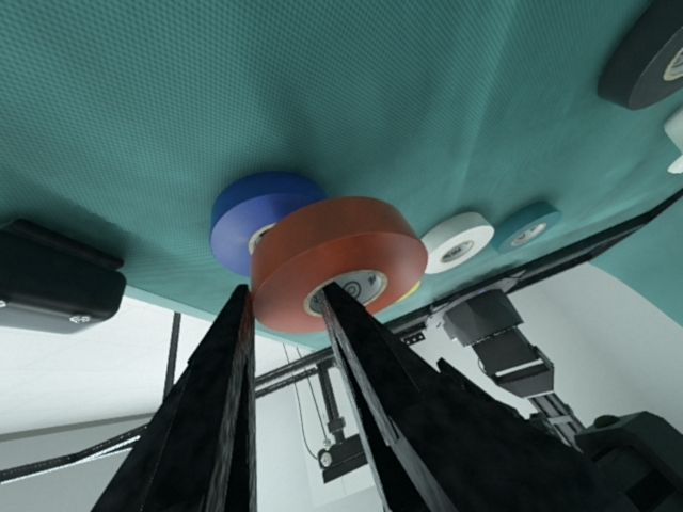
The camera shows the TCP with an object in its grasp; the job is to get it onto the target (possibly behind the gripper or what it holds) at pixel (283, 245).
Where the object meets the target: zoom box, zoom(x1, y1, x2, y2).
zoom(40, 0, 400, 360)
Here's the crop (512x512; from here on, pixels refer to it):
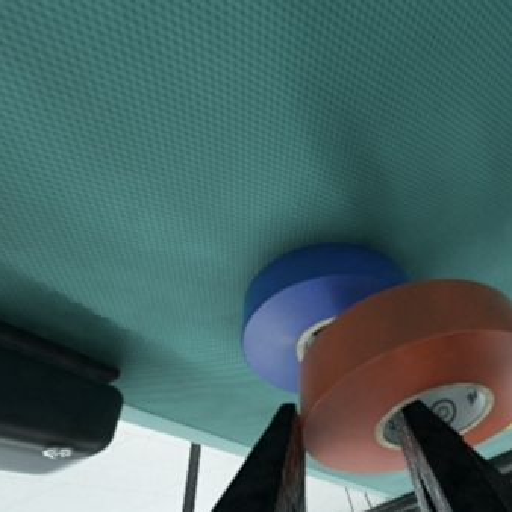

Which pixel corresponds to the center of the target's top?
(345, 348)

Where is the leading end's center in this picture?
(419, 371)

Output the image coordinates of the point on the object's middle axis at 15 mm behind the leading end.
(432, 409)

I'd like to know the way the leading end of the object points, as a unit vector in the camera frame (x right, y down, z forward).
[-0.29, -0.76, 0.58]

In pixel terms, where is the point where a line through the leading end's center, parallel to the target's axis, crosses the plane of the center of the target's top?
(397, 313)

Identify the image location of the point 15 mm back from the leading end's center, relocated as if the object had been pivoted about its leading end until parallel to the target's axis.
(433, 410)

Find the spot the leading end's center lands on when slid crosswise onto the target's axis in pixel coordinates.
(358, 408)

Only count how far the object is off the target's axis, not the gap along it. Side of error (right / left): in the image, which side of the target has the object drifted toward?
Right

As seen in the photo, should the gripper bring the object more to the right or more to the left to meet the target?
It should bring it more to the left.

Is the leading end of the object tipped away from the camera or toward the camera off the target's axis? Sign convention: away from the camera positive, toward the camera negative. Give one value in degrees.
3

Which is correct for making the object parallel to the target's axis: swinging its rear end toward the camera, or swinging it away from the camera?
Away

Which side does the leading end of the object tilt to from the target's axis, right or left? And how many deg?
Right, 1°

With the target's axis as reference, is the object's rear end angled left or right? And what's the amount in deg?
Left, 1°

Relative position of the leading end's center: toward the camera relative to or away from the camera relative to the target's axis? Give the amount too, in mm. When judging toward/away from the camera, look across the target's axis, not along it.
Toward, 12.2 mm

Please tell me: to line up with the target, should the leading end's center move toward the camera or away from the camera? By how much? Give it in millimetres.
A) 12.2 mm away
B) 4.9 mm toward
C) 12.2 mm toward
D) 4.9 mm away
A
